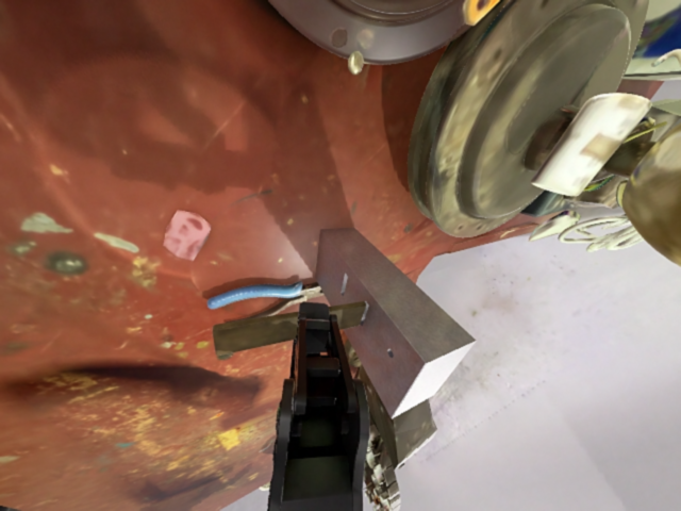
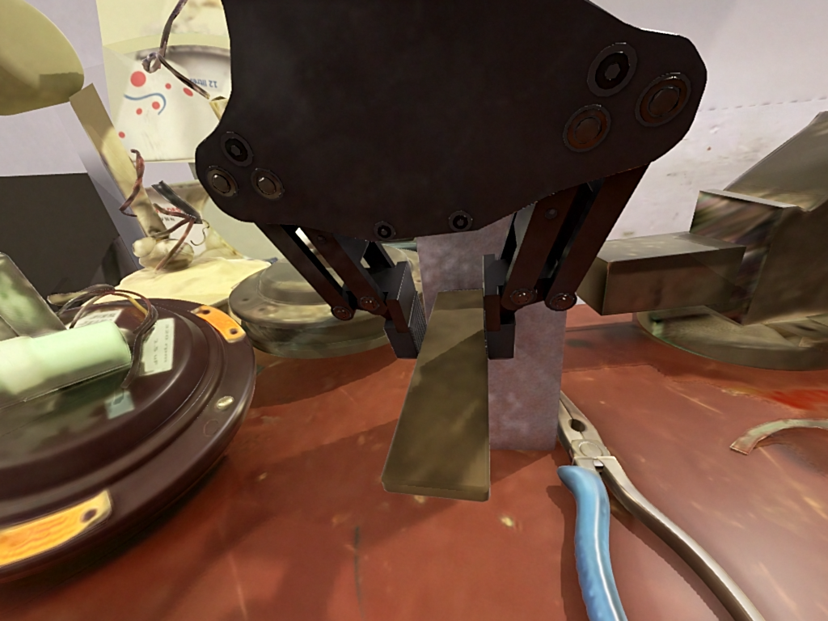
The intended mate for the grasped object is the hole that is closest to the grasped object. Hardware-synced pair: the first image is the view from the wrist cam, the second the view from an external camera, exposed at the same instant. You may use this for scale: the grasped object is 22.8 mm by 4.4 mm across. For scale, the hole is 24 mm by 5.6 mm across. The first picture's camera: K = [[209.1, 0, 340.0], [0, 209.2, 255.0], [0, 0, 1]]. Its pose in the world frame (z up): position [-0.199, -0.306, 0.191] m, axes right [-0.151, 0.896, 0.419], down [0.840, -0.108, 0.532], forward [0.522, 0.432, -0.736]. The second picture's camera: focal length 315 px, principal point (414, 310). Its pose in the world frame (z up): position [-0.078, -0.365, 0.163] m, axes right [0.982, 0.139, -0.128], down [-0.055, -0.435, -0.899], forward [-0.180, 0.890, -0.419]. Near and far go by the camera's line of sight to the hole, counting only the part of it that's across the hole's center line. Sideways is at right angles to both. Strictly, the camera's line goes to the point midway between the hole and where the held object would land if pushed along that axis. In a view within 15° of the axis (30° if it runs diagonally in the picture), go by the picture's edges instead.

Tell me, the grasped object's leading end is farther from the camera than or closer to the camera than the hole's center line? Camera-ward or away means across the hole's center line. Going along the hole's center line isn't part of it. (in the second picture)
closer
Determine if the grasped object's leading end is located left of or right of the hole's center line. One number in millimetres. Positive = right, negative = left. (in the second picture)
-3.1
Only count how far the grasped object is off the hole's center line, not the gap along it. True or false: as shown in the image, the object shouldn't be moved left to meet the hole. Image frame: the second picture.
True
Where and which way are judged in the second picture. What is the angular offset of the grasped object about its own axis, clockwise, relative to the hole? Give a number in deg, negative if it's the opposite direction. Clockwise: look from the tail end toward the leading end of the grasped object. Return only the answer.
0
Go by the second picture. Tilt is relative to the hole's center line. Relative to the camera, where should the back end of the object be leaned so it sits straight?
Toward the camera
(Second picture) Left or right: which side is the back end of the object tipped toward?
Left
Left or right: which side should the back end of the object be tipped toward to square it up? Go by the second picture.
Right
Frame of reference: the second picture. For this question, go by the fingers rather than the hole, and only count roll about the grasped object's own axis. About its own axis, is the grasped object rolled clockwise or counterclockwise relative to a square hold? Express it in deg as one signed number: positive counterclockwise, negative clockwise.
-1
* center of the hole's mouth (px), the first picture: (363, 313)
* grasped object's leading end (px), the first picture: (362, 313)
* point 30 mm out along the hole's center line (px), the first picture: (327, 323)
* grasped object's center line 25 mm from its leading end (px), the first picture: (331, 319)
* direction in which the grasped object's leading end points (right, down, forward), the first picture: [0.90, -0.04, 0.44]
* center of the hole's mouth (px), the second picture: (468, 294)
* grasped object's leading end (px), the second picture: (461, 293)
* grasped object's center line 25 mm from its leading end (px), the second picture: (458, 320)
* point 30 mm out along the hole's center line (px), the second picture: (469, 324)
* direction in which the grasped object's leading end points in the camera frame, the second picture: [0.19, -0.47, 0.86]
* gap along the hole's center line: 3.1 mm
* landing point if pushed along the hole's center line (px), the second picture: (461, 291)
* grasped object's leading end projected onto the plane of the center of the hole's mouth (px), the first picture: (365, 312)
